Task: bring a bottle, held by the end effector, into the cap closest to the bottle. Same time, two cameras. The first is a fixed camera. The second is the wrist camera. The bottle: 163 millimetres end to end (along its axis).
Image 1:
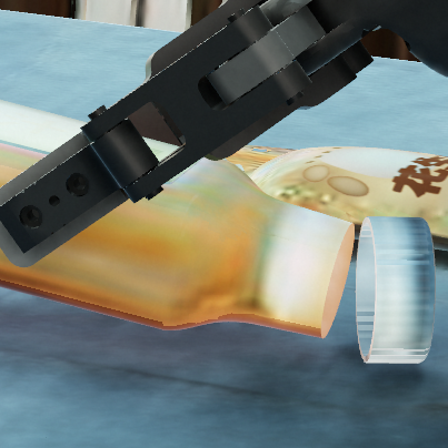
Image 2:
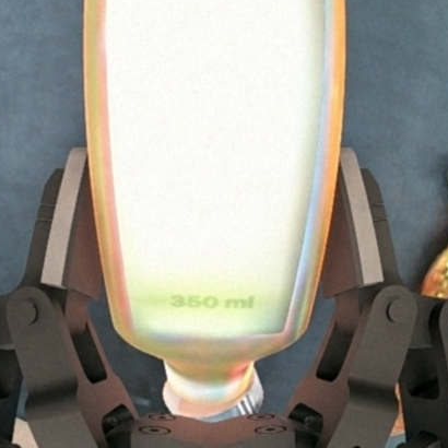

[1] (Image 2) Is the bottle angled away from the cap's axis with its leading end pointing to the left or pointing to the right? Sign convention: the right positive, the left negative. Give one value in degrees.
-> -14.4
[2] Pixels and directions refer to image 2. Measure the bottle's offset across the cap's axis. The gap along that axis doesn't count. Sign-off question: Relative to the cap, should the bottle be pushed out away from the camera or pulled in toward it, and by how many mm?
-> Out away from the camera, 2.4 mm
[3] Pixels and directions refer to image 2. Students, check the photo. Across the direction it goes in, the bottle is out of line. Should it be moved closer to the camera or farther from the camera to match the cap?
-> Farther
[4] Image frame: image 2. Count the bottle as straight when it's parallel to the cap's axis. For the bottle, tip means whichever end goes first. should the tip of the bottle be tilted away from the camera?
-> no
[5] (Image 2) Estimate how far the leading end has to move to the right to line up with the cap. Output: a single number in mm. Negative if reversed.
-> -2.0
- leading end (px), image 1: [338, 280]
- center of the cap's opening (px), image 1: [365, 289]
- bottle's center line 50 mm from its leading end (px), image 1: [165, 235]
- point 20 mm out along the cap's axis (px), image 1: [293, 288]
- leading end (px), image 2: [208, 372]
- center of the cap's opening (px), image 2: [207, 381]
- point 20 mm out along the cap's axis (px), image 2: [192, 350]
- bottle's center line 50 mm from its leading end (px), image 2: [211, 281]
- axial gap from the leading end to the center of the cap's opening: 7.5 mm
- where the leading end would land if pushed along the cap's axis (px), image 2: [214, 383]
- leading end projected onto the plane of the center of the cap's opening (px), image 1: [364, 281]
